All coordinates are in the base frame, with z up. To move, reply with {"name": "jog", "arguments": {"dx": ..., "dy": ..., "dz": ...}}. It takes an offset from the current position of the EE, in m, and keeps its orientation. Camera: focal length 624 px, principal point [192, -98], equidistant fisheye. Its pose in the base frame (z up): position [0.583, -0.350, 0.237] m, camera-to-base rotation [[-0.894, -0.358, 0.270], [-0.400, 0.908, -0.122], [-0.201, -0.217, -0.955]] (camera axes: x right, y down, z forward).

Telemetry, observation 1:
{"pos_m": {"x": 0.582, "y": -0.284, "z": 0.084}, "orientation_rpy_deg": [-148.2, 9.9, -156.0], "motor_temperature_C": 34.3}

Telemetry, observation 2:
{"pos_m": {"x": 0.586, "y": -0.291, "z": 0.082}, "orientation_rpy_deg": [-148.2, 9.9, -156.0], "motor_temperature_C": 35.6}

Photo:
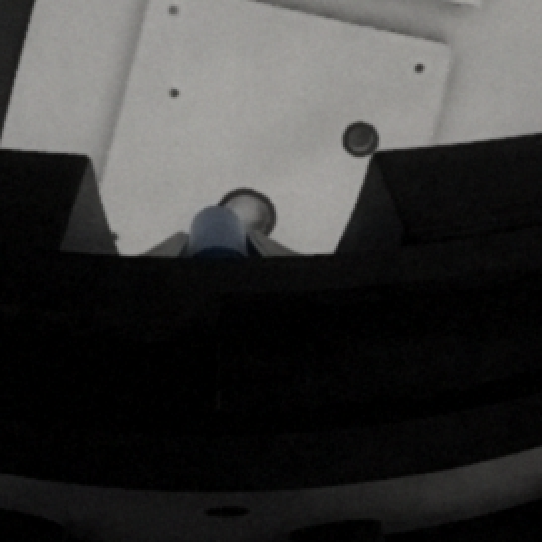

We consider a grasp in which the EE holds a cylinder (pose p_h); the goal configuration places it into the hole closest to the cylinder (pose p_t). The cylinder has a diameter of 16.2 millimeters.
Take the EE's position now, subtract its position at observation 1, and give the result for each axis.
{"x": 0.004, "y": -0.007, "z": -0.002}

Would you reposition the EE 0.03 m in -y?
{"name": "jog", "arguments": {"dx": 0.000, "dy": -0.030, "dz": 0.000}}
